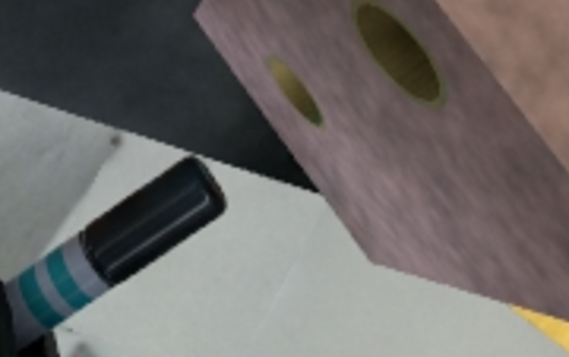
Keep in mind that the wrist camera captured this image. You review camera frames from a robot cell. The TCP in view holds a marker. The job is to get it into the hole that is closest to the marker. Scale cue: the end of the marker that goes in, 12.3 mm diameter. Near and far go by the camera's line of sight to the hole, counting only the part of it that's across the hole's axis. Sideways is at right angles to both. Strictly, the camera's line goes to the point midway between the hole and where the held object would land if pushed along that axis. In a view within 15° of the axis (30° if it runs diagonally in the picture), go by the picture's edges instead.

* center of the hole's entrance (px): [295, 92]
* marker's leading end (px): [212, 179]
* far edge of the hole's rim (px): [288, 98]
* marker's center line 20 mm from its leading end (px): [124, 240]
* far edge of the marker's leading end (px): [215, 176]
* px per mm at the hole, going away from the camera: 1.3
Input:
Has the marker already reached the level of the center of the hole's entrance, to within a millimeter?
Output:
no
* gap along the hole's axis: 22 mm
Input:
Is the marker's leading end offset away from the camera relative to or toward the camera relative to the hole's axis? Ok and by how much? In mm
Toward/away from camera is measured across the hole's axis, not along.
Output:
Unclear from this view: probably between 5 mm toward and 6 mm away. I'd look again from closer, or from another side.
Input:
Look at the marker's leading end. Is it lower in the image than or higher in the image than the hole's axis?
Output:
lower
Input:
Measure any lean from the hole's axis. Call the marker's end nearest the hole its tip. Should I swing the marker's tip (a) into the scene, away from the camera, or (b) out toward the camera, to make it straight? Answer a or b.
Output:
a
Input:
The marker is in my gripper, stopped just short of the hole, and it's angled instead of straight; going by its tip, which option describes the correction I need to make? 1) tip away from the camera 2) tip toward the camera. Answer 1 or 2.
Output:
1
